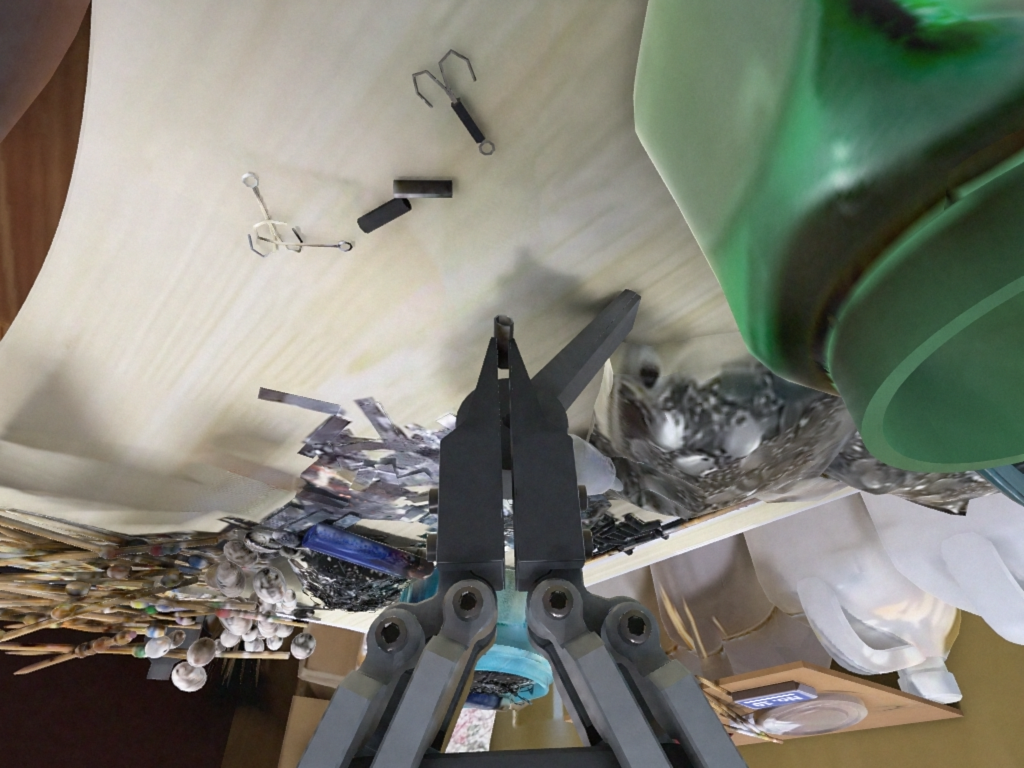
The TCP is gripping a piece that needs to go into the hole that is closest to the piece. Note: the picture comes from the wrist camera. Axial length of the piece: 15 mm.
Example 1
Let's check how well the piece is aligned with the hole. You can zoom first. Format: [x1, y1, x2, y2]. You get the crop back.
[400, 300, 560, 460]
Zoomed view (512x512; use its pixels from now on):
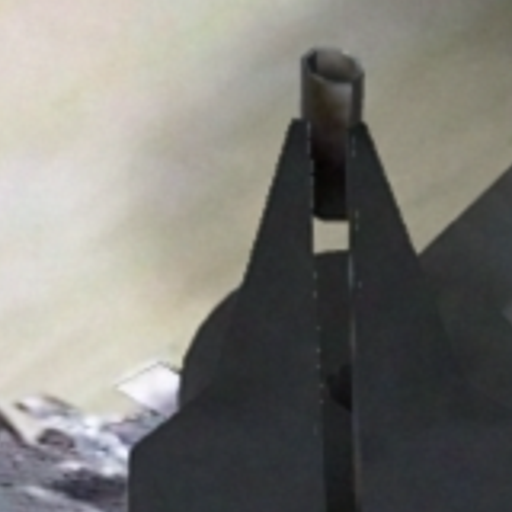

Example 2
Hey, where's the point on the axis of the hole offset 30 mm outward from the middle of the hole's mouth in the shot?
(369, 165)

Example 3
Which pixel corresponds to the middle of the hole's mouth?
(358, 388)

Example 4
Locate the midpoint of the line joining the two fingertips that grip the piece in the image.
(326, 109)

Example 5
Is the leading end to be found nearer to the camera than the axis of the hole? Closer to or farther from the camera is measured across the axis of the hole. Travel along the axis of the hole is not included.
No

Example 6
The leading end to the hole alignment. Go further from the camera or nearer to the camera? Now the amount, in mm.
Nearer, 6 mm

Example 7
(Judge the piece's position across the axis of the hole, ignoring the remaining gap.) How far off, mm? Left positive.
3 mm

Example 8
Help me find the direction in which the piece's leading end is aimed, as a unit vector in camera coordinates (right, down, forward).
[-0.03, 0.69, 0.72]

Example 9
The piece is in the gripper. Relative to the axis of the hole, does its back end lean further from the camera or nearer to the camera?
Further

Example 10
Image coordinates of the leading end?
(329, 203)

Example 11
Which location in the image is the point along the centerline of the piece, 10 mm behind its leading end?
(331, 112)

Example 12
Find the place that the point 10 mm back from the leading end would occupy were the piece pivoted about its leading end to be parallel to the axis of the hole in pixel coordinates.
(330, 121)

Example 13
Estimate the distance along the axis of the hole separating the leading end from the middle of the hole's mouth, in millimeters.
19 mm

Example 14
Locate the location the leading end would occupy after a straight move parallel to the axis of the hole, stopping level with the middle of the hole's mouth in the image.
(325, 336)

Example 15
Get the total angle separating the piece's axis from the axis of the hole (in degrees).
5.5°
